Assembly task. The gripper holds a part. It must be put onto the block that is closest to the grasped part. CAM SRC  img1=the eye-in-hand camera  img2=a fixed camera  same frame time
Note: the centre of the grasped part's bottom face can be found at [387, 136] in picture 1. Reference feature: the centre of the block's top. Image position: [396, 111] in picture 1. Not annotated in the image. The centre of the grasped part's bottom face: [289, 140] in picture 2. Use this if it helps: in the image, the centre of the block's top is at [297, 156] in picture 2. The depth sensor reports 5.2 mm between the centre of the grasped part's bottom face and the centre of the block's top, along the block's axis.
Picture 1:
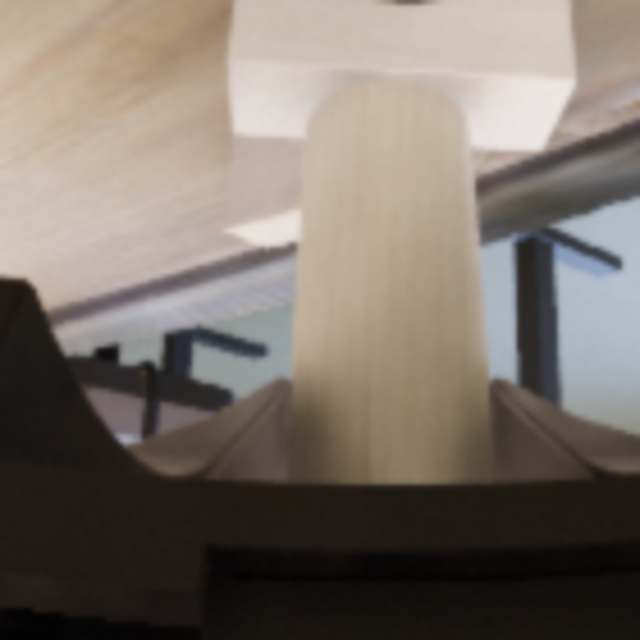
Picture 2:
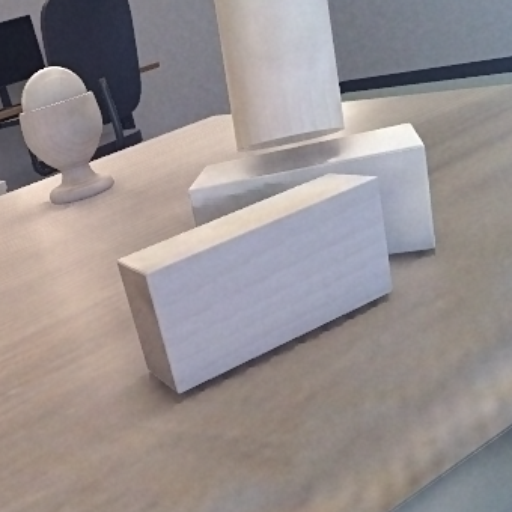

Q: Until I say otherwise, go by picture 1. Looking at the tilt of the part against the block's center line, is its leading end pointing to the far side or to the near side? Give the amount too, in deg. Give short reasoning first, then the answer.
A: If it were straight, the part would be seen about 64° from end-on
It's seen about 48° from end-on
Its back end leans 64 - 48 = 16° to the near side, so its leading end points to the far side
So: Far side, 16 deg
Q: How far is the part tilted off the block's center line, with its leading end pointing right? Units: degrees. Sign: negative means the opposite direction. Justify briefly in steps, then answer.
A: Leading end at [387, 136]
50 mm back along its center line: [389, 379]
If it were straight, that would be at [381, 407]
The difference has a component of 6.9 px right
At about 6.38 px/mm, that's 6.9 / 6.38 = 1.1 mm
Its back end leans asin(1.1 / 50) = 1° that way, so its leading end points left
So: -1
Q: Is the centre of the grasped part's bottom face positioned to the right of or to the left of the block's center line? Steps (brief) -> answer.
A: Leading end at [387, 136], block at [396, 111]
Gap along the axis ≈ 5.2 mm
Pushed straight on, it lands at [388, 111]
Its miss has a component of 8.4 px left
Scale that way ≈ 5.42 px/mm
Offset = 8.4 / 5.42 = 1.5 mm
So: Left
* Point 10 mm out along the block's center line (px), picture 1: [395, 160]
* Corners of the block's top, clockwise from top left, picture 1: [225, 60], [579, 81], [543, 152], [232, 135]
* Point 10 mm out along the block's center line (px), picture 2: [292, 122]
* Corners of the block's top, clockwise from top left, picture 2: [204, 165], [411, 121], [425, 143], [186, 190]
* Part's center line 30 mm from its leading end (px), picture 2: [274, 37]
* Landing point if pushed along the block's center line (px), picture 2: [292, 157]
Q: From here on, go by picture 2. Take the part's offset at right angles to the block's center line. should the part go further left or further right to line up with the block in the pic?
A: further right
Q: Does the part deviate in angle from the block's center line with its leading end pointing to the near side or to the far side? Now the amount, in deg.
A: Near side, 15 deg
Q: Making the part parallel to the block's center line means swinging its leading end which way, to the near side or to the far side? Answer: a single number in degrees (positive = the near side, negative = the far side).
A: -15
